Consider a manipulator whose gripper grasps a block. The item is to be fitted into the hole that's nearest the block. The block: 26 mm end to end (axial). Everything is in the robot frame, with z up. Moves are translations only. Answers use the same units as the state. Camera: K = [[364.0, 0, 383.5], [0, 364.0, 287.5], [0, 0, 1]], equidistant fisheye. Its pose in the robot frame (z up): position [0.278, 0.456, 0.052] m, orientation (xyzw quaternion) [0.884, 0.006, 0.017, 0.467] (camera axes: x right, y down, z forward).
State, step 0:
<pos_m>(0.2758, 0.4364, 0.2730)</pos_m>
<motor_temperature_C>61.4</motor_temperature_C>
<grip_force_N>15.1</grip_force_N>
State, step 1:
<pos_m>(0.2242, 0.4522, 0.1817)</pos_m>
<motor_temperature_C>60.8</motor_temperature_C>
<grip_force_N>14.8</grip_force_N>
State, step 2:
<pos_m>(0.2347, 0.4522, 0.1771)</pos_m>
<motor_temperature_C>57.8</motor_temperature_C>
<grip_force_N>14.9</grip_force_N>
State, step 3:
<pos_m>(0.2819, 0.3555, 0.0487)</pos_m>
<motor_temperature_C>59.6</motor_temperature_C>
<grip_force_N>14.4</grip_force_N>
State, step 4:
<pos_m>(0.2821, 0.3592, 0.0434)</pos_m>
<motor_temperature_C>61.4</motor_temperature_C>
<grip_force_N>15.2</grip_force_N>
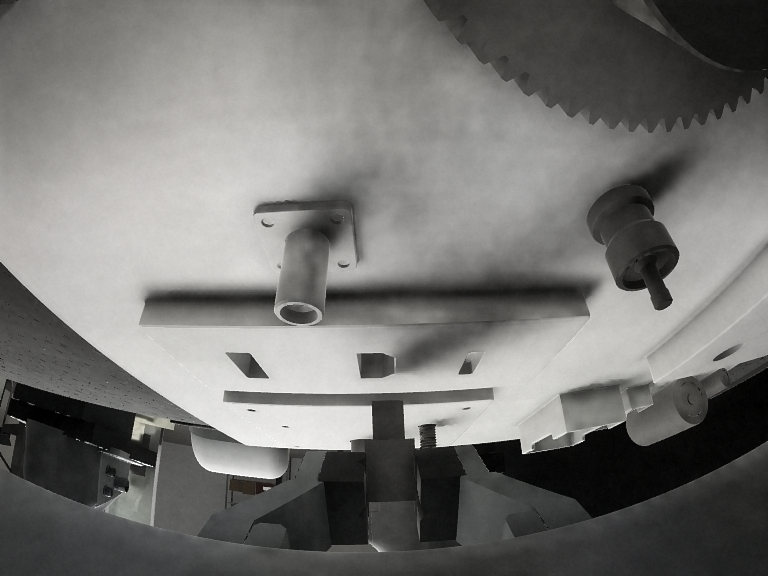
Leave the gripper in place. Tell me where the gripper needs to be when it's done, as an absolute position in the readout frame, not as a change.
(0.2821, 0.3592, 0.0434)
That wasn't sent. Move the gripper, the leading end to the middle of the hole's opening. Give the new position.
(0.2793, 0.3625, 0.0335)
